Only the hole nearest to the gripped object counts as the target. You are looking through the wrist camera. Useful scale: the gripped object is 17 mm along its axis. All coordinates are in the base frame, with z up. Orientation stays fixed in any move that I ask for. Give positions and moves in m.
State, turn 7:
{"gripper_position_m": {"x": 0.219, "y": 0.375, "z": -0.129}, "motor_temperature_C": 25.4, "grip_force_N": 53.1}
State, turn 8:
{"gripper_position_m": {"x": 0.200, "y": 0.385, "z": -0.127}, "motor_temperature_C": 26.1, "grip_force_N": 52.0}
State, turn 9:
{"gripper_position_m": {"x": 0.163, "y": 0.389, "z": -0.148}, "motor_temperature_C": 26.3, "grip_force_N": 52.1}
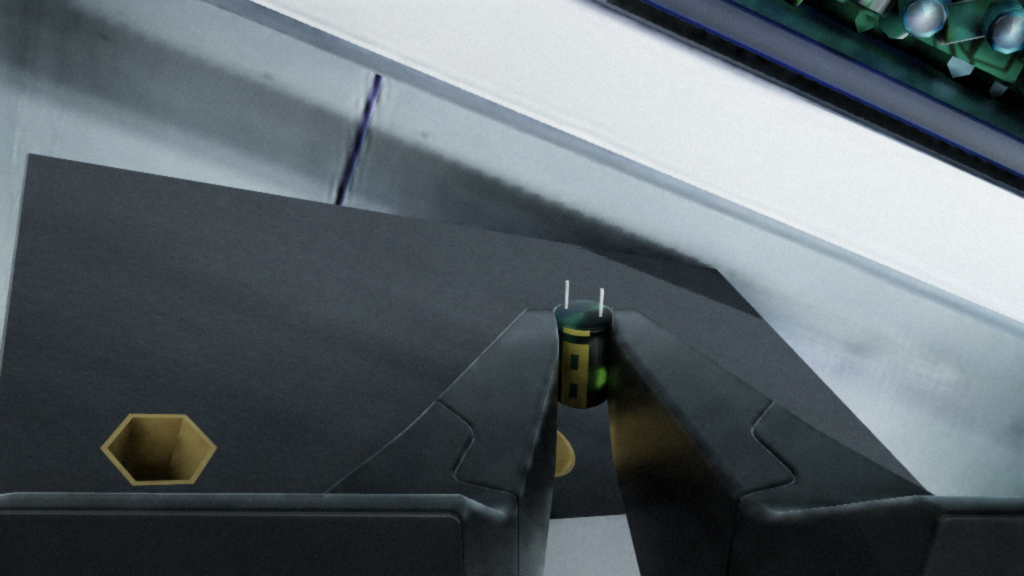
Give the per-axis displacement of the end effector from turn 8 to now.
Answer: {"x": -0.037, "y": 0.004, "z": -0.021}
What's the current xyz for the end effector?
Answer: {"x": 0.163, "y": 0.389, "z": -0.148}
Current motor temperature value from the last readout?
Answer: 26.3 C
